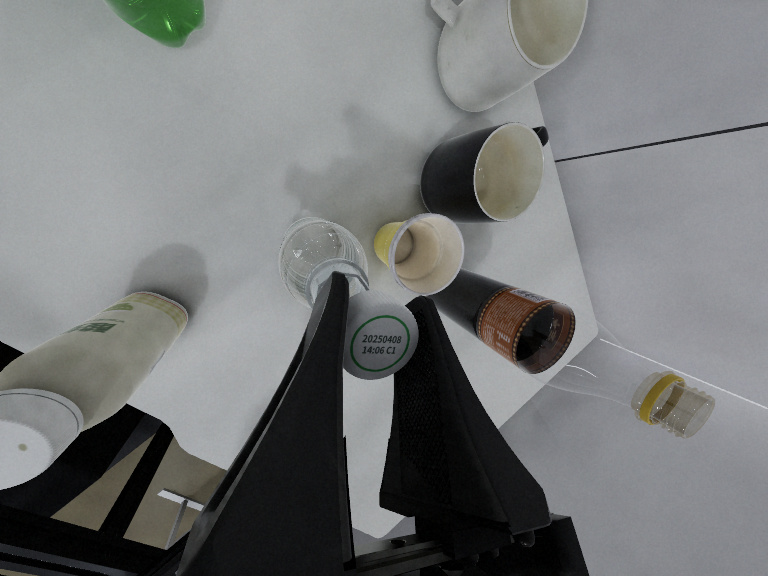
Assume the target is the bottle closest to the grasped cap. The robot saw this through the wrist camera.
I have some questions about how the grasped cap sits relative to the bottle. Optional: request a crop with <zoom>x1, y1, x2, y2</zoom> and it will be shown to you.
<zoom>280, 270, 450, 440</zoom>
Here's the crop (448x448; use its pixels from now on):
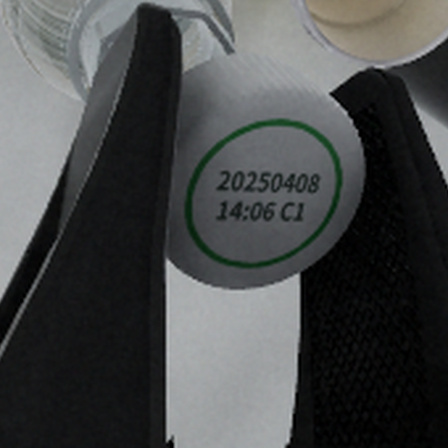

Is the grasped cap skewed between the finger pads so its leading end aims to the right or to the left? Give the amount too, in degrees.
0 deg

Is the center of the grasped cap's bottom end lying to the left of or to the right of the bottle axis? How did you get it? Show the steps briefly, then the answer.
Leading end at [235, 148], bottle at [168, 77]
Gap along the axis ≈ 17.8 mm
Pushed straight on, it lands at [206, 105]
Its miss has a component of 36.6 px to the right
Scale that way ≈ 5.71 px/mm
Offset = 36.6 / 5.71 = 6.4 mm
Answer: right

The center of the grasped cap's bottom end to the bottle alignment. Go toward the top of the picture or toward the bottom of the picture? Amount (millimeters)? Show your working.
Leading end at [235, 148], bottle at [168, 77]
Gap along the axis ≈ 17.8 mm
Pushed straight on, it lands at [206, 105]
Its miss has a component of 32.7 px toward the bottom of the picture
Scale that way ≈ 5.35 px/mm
Offset = 32.7 / 5.35 = 6.1 mm
Answer: up, 6.1 mm

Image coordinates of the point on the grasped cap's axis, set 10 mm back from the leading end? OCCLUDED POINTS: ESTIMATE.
[256, 180]

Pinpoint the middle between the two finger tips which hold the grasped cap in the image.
[254, 68]

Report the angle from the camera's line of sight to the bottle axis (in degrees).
23 deg

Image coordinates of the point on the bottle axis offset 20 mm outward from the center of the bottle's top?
[196, 124]

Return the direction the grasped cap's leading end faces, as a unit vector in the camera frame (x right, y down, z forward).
[-0.34, -0.30, 0.89]

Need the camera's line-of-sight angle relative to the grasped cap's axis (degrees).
32 deg

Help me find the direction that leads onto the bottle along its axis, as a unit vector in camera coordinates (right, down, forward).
[-0.34, -0.29, 0.89]

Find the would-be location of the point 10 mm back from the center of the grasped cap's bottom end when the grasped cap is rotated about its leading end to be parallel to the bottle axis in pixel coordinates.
[256, 180]
